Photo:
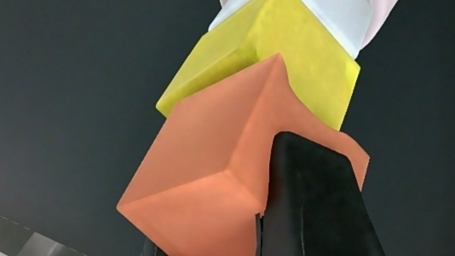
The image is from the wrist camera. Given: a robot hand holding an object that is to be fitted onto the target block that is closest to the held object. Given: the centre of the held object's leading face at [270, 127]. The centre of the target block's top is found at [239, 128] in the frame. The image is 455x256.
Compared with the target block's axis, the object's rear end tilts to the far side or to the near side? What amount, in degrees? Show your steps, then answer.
If it were straight, the object would be seen about 46° from end-on
It's seen about 48° from end-on
Its rear end leans 48 - 46 = 2° to the far side, so its leading end points to the near side
Answer: 2° to the far side

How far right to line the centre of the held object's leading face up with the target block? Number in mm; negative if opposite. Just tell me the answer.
-6.7

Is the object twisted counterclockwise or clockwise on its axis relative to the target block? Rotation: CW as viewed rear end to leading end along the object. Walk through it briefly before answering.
Across its leading end, its midline runs from [224, 77] to [312, 174]
Matched to the target block, that would run from [219, 79] to [317, 172]
So it's rolled about 5° clockwise
Answer: Clockwise

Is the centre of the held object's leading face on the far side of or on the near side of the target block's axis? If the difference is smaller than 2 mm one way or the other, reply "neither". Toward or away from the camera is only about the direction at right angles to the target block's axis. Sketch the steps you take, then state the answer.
Leading end at [270, 127], target block at [239, 128]
Gap along the axis ≈ 1.8 mm
Pushed straight on, it lands at [272, 122]
Its miss has a component of 19.2 px to the near side
Scale that way ≈ 2.77 px/mm
Offset = 19.2 / 2.77 = 6.9 mm
Answer: Near side

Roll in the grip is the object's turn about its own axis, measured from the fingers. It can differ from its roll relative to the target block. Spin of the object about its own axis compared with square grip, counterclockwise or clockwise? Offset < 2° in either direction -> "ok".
Clockwise

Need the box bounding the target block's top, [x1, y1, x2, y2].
[152, 49, 336, 191]

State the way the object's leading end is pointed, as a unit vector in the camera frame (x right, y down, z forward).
[0.36, -0.69, 0.63]

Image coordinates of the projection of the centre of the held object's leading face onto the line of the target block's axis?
[237, 132]

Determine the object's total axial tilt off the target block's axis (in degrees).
2
